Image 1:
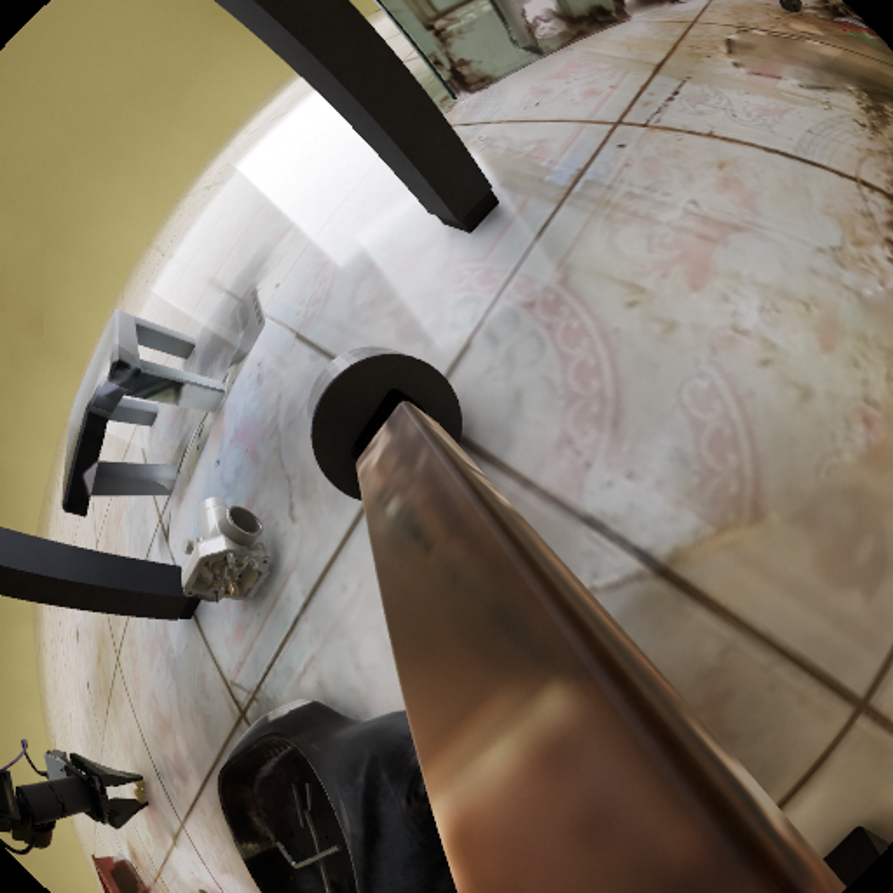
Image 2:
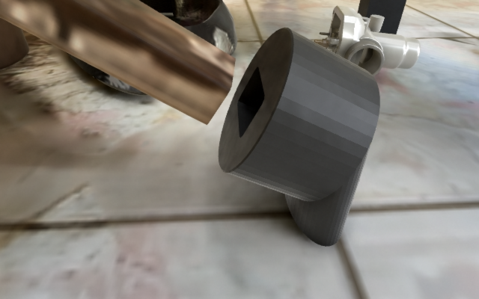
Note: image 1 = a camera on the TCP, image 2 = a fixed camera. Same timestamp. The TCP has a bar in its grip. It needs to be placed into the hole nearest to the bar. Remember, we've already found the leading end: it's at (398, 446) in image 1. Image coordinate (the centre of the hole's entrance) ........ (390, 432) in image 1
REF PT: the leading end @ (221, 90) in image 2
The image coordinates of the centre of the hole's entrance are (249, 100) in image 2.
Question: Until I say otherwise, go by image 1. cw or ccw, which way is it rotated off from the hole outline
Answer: cw
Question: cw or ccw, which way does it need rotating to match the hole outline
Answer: ccw
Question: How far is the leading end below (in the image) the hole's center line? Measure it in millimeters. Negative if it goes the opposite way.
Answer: +2.2
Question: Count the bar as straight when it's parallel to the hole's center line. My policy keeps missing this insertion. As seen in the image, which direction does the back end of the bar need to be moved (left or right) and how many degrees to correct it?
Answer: Right, 6 degrees
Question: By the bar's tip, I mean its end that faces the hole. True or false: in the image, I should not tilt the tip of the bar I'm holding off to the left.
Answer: False
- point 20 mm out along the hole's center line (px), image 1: (401, 446)
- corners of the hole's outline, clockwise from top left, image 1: (392, 385), (431, 412), (388, 477), (347, 454)
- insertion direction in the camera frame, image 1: [-0.36, -0.31, 0.88]
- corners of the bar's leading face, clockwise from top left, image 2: (236, 56), (231, 89), (205, 127), (214, 90)
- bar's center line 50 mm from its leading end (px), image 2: (118, 30)
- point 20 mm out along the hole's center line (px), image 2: (210, 83)
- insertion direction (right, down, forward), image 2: [0.89, 0.34, 0.30]
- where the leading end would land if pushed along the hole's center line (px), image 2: (247, 101)
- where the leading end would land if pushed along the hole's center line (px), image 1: (390, 437)
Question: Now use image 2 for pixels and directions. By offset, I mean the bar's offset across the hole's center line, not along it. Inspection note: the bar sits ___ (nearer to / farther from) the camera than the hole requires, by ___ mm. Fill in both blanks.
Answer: Farther from, 2.0 mm
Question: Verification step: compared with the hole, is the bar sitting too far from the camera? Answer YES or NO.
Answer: YES
